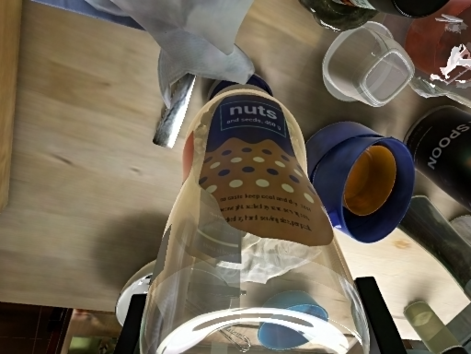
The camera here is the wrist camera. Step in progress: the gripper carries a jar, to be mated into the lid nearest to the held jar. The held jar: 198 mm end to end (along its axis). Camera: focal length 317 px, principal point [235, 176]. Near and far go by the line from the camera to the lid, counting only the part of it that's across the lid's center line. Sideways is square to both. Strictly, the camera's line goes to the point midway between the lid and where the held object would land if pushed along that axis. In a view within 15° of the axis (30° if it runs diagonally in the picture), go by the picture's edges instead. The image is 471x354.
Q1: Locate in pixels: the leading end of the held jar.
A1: [242, 119]
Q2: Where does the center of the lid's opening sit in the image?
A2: [241, 107]
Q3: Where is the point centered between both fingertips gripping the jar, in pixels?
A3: [250, 278]
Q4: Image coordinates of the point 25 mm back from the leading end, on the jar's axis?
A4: [242, 132]
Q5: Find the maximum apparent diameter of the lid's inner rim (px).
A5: 64 px
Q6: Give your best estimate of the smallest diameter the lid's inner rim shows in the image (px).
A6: 58 px
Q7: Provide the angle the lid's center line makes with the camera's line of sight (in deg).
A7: 23°
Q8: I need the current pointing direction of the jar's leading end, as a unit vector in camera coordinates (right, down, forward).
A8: [0.00, -0.56, 0.83]
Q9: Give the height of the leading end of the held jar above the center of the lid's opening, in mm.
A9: 48 mm
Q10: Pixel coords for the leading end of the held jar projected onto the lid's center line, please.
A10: [253, 126]
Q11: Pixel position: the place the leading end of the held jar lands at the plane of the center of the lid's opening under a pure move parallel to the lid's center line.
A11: [232, 100]
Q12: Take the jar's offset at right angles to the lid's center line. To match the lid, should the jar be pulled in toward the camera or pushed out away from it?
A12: Pushed out
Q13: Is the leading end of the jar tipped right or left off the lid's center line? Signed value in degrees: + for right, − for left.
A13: 10
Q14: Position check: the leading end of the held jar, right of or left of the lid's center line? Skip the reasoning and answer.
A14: Left
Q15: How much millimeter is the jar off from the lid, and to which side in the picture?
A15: 5 mm to the left
